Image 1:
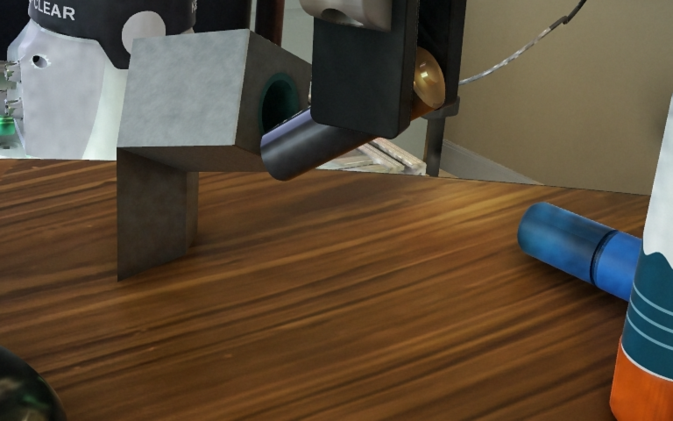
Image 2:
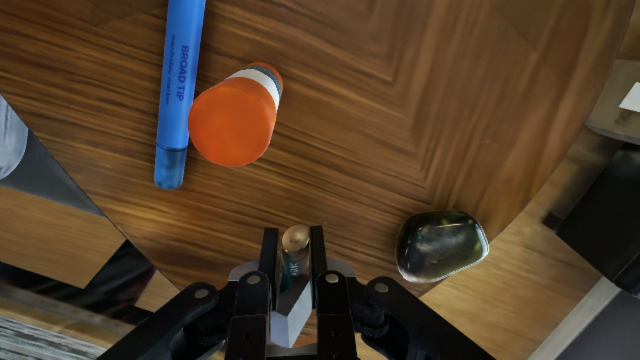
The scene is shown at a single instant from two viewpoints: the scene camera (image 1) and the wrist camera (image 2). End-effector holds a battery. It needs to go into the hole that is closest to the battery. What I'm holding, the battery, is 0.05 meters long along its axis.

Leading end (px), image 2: [296, 265]
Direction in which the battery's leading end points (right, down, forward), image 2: [-0.05, 0.48, 0.87]
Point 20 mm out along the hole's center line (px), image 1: [345, 108]
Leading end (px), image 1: [277, 156]
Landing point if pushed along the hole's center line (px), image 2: [296, 270]
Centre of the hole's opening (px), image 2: [278, 283]
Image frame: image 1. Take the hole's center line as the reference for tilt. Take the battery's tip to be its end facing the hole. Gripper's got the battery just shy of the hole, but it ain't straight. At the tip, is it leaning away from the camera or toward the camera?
Away
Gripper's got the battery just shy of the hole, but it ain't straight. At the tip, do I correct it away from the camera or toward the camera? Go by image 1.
Toward
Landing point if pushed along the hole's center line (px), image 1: [260, 156]
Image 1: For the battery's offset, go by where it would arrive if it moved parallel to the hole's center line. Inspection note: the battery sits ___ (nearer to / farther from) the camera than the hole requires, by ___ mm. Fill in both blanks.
Nearer to, 8.3 mm
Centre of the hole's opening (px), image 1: [278, 110]
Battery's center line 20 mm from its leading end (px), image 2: [295, 255]
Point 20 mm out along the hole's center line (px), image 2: [276, 262]
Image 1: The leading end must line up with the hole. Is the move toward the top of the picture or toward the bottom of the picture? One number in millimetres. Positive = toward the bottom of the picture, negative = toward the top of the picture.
-11.3
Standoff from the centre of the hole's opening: 5.2 mm
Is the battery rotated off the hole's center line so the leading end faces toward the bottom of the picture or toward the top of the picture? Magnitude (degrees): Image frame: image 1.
22° down
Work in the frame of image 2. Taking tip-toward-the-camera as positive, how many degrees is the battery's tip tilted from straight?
-23 degrees
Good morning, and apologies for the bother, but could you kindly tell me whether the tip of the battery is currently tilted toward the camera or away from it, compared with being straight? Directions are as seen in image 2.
Away
